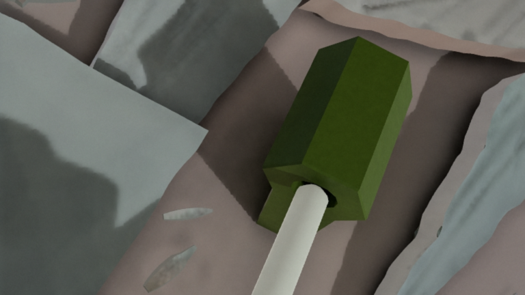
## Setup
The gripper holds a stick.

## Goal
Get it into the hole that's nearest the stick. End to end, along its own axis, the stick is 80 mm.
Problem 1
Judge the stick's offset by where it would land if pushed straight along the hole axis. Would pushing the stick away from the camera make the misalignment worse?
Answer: No

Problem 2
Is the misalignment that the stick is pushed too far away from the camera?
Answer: No

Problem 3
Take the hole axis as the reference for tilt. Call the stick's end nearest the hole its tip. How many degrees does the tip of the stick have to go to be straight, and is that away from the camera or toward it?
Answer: 10°, toward the camera

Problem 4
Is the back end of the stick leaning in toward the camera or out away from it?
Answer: toward
